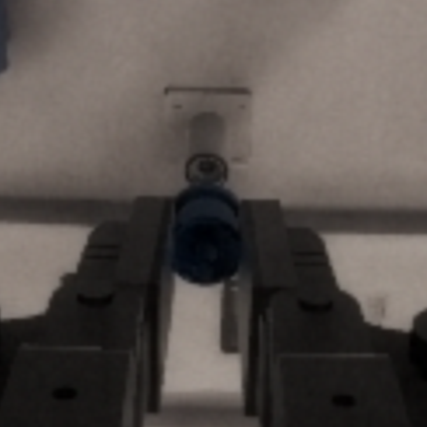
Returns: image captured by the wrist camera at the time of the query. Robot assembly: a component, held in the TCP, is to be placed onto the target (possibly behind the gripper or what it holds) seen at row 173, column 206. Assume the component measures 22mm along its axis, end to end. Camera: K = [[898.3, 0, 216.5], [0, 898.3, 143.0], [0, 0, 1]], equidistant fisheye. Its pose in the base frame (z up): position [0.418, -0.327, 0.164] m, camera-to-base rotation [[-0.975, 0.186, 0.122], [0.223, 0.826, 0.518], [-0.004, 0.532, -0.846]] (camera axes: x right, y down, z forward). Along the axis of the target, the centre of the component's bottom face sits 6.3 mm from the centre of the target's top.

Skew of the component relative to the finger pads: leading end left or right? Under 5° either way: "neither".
neither
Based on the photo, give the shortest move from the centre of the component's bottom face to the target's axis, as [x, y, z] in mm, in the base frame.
[-1.3, -5.6, 0.0]
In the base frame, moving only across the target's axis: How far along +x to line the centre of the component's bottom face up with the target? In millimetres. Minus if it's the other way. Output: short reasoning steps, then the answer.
Move right ≈ -0.1 mm, along [-0.97, 0.25, 0.00]
Move to the far side ≈ -5.7 mm, along [0.25, 0.97, 0.00]
x: -0.1 × -0.97 + -5.7 × 0.25 = -1.3 mm
Answer: -1.3
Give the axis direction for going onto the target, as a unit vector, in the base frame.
[0.00, 0.00, -1.00]
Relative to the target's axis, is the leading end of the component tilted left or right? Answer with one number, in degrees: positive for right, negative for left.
0
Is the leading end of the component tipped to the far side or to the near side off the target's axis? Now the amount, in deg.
14° to the far side
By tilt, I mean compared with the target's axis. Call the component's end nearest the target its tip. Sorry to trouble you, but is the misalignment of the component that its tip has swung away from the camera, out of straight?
Yes
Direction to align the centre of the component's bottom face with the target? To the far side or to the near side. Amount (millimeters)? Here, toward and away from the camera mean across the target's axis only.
5.7 mm to the near side
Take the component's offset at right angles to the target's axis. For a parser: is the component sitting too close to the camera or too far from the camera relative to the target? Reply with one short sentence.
It is too far from the camera.
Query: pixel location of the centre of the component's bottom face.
(205, 217)
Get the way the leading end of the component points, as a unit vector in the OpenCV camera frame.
[0.00, -0.32, 0.95]
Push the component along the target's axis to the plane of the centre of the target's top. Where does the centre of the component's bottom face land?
(206, 197)
